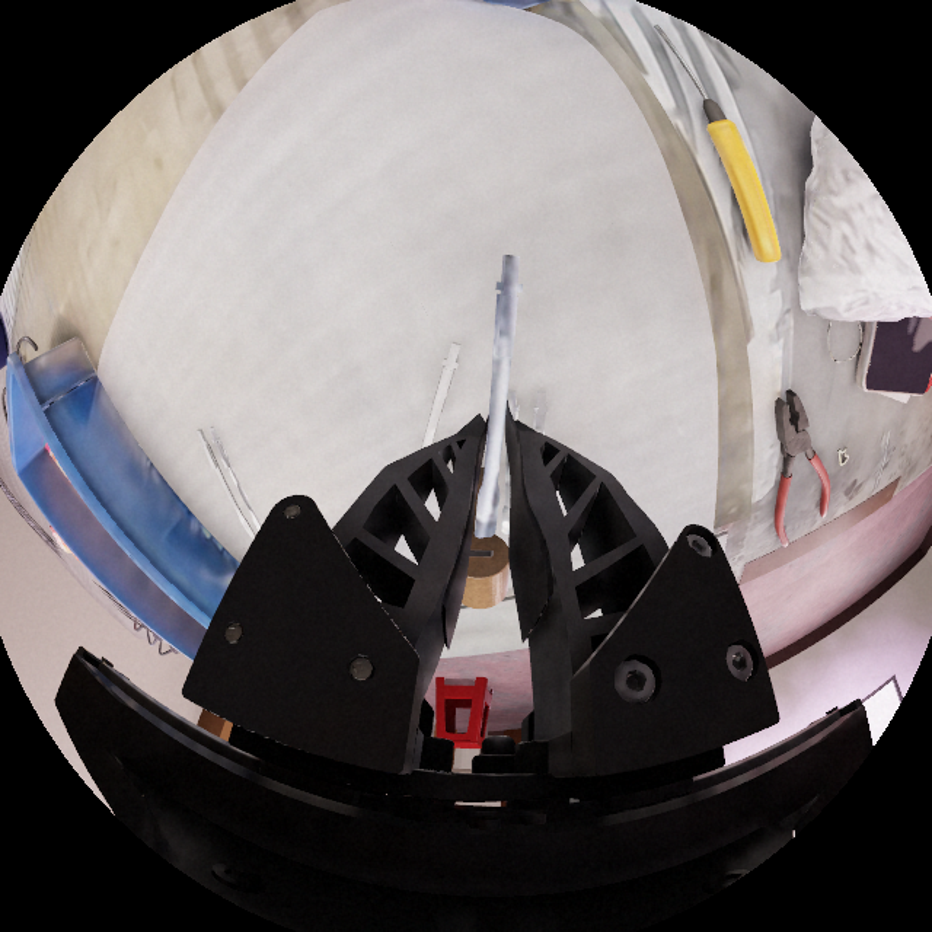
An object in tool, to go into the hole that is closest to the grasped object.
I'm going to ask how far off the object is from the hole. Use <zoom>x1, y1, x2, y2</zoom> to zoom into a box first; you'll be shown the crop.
<zoom>400, 460, 550, 610</zoom>
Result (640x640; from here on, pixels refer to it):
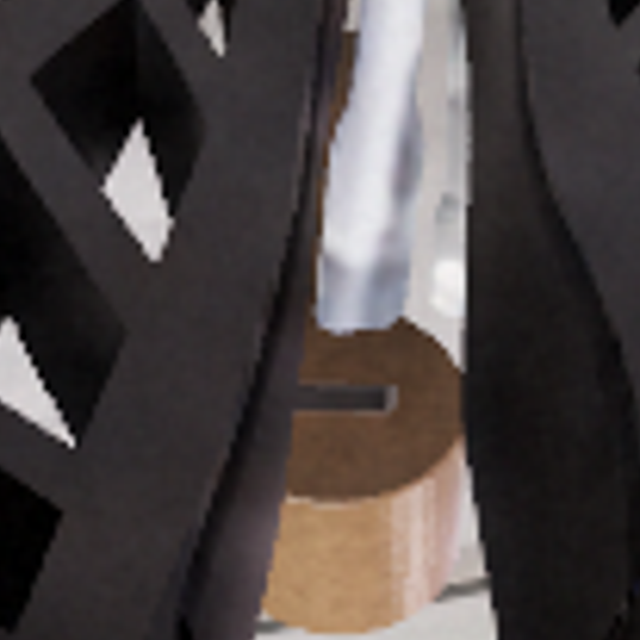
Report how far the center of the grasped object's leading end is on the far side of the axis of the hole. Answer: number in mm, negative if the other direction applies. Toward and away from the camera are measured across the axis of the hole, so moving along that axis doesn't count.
-3
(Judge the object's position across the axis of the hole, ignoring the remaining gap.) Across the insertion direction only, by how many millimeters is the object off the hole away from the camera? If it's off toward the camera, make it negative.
-3 mm
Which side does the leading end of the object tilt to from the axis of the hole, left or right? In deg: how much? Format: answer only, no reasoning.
6° left
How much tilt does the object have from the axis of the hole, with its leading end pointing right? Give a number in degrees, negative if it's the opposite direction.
-6
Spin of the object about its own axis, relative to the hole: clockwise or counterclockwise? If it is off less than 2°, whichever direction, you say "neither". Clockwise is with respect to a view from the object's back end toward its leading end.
counterclockwise
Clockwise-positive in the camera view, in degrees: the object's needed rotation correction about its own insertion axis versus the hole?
15°
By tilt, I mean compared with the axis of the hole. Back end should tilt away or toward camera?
toward
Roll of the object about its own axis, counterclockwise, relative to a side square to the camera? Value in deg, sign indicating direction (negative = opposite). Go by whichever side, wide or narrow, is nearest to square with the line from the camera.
18
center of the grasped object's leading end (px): [359, 327]
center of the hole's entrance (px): [337, 398]
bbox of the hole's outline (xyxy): [286, 385, 388, 410]
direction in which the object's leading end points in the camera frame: [-0.05, 0.87, 0.49]
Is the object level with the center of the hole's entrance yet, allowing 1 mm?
no
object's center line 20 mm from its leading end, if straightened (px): [356, 151]
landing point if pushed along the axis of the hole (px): [360, 422]
